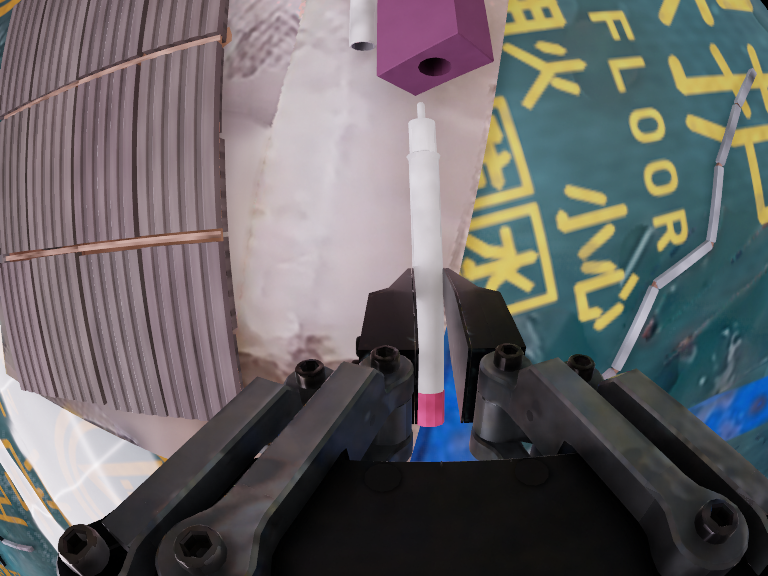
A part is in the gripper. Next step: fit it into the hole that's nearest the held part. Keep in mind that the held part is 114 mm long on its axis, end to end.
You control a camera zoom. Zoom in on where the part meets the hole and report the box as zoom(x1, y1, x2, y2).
zoom(340, 20, 520, 200)
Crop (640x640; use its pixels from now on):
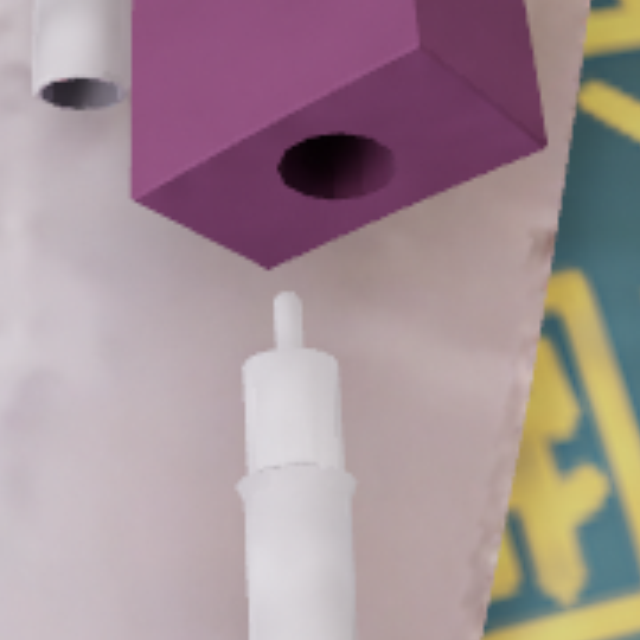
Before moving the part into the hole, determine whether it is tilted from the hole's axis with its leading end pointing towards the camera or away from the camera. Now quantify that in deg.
Towards, 5°
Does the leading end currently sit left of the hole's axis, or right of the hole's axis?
Left
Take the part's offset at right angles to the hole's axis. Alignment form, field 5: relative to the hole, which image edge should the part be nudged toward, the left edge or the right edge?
Right edge
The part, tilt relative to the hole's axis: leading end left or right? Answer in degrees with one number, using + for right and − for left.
-1
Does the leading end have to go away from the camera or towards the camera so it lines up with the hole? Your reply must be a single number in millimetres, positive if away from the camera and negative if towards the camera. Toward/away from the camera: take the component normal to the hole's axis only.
-1
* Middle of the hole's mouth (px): (337, 167)
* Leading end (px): (286, 292)
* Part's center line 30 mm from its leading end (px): (300, 570)
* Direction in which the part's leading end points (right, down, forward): [-0.03, -1.00, -0.01]
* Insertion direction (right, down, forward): [0.00, -1.00, 0.07]
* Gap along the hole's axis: 15 mm
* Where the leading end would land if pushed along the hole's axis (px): (281, 174)
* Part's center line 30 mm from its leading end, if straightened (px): (295, 563)
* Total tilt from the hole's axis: 5°
